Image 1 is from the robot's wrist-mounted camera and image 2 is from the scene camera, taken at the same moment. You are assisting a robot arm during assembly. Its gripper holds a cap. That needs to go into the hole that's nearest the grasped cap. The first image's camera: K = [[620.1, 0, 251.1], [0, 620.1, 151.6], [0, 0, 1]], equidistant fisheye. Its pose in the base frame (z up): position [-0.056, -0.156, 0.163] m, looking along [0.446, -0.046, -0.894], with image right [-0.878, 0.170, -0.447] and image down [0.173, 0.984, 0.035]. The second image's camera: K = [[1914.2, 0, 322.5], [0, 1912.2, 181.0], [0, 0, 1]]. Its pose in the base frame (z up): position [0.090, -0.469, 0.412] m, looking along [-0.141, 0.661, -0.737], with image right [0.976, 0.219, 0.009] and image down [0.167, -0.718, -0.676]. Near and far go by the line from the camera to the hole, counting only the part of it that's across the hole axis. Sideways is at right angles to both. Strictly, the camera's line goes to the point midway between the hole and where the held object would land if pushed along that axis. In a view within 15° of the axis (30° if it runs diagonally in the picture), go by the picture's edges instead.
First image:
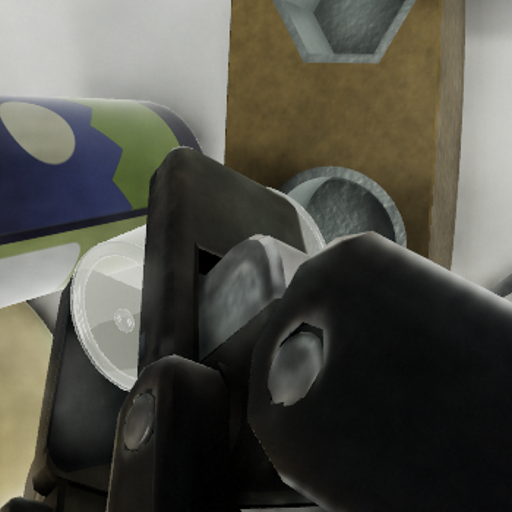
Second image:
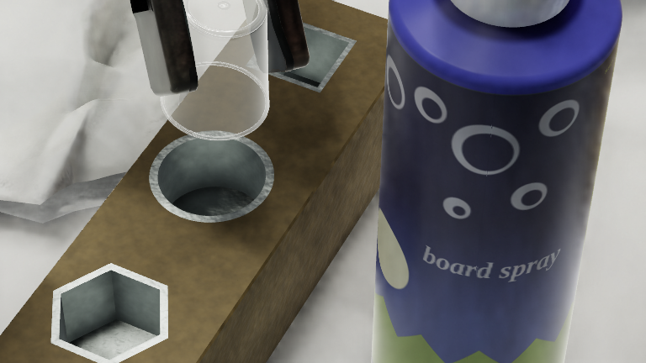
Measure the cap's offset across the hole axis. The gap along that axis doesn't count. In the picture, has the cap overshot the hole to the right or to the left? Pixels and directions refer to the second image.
It has overshot to the right.
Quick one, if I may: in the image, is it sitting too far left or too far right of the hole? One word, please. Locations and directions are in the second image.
right
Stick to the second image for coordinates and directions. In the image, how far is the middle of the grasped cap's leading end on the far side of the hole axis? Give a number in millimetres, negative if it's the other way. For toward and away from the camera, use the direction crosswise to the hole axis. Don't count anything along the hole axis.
-2
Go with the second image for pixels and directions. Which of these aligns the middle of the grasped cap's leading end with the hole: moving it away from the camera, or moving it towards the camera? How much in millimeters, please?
Away, 2 mm
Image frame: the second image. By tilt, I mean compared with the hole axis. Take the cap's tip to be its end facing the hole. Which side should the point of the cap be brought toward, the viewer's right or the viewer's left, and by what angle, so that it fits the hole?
The viewer's right, 6°
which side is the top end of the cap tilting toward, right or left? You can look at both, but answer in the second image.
right
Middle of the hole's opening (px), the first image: [330, 243]
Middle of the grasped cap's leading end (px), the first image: [257, 265]
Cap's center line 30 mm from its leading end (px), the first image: [138, 314]
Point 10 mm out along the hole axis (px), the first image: [313, 252]
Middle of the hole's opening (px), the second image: [211, 175]
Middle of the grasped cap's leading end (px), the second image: [214, 101]
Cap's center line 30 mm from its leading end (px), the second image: [223, 13]
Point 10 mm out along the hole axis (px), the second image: [210, 149]
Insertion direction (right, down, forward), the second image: [-0.01, 0.68, 0.74]
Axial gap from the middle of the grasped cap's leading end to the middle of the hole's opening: 30 mm
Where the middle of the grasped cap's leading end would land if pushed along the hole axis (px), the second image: [218, 181]
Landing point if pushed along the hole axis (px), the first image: [319, 237]
